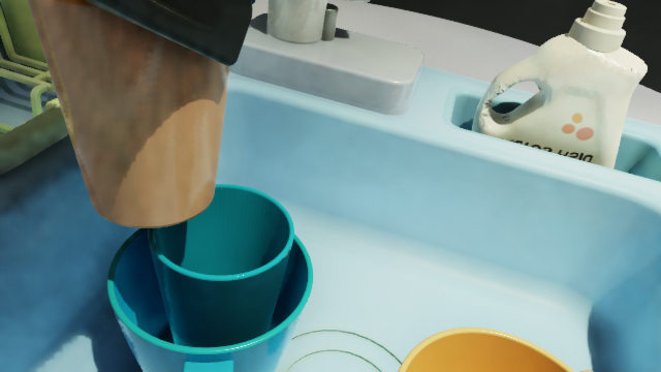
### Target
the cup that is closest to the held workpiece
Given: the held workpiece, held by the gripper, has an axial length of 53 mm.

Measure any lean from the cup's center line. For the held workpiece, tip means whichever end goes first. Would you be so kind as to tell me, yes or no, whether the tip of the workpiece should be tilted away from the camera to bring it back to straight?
Yes
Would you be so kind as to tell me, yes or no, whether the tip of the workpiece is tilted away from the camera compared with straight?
No
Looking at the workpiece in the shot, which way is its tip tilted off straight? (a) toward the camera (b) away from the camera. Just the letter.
a
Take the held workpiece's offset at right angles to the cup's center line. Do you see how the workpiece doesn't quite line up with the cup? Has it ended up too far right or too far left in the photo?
It's ended up too far left.
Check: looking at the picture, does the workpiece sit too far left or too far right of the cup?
Too far left
